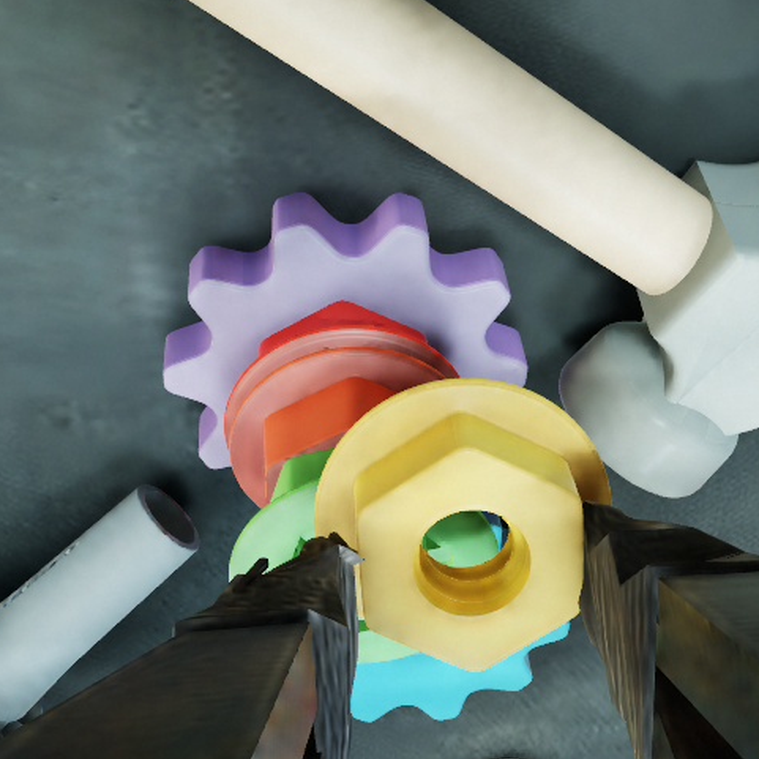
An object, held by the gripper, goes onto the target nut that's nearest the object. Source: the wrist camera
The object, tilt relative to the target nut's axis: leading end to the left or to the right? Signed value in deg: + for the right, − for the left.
+1
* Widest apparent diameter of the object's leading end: 297 px
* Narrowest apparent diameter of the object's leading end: 267 px
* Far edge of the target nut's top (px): [380, 665]
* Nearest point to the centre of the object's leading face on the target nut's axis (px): [369, 617]
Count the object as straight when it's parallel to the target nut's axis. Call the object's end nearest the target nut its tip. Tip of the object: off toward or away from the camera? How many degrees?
Away, 19°
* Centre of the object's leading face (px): [462, 515]
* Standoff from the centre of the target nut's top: 6.6 mm
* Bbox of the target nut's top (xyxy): [228, 478, 501, 667]
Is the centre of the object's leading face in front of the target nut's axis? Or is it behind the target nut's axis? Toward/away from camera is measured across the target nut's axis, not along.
In front
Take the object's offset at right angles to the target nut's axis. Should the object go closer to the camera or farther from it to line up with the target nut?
Farther
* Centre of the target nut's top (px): [366, 578]
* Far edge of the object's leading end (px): [476, 643]
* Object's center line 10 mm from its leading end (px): [470, 554]
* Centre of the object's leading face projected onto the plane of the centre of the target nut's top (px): [456, 477]
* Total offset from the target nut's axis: 19.9 mm
